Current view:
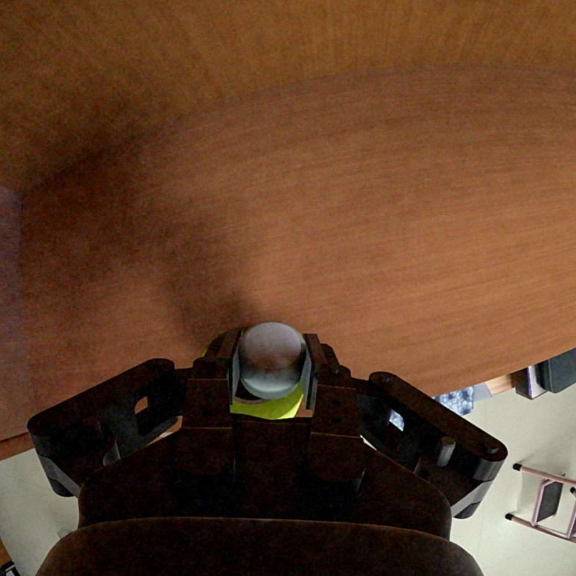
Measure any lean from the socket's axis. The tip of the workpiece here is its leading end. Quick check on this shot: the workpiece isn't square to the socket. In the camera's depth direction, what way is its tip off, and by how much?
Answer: Toward the camera, 5°
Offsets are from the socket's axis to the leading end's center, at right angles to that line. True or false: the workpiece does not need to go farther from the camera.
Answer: False
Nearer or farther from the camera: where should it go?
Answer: farther
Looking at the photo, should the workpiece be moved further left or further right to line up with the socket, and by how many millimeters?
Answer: Further left, 9.5 mm
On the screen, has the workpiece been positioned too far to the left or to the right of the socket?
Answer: It has been positioned too far to the right.
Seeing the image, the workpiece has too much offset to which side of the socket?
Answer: The right
